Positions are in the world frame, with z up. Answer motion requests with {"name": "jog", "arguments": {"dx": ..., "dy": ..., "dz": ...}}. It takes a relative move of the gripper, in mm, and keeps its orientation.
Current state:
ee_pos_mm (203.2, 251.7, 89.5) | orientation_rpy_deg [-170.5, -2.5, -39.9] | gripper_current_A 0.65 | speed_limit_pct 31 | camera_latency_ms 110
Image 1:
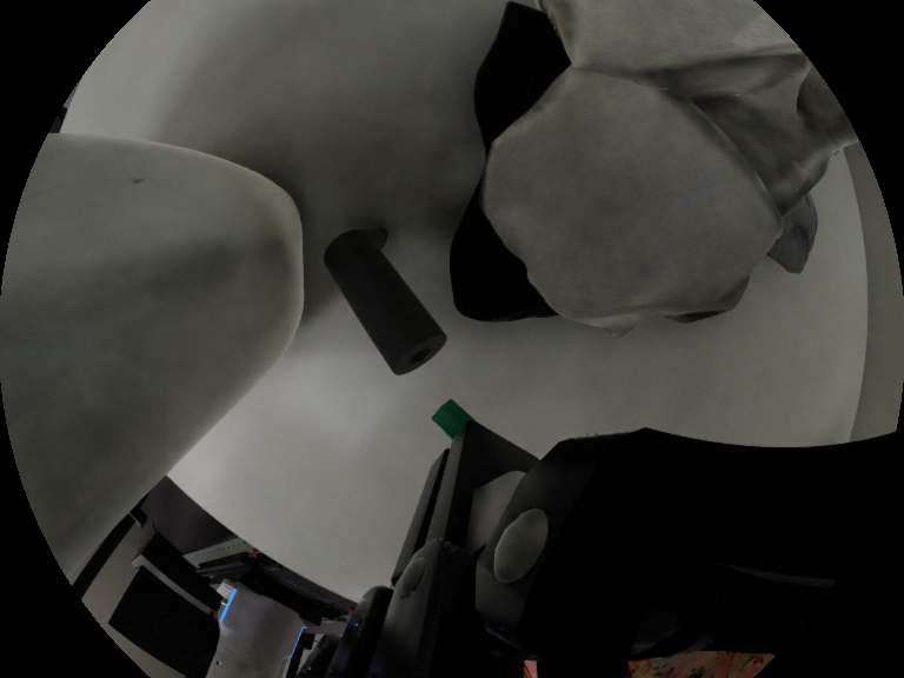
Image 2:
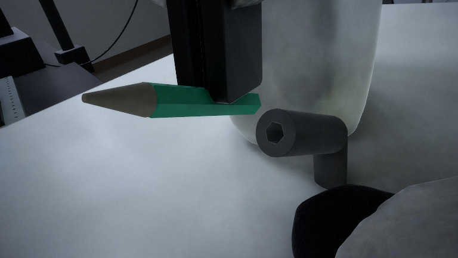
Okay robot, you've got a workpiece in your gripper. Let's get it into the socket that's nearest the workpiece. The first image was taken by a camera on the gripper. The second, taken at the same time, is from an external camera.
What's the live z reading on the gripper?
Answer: 89.5
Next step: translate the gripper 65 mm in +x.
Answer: {"name": "jog", "arguments": {"dx": 65.0, "dy": 0.0, "dz": 0.0}}
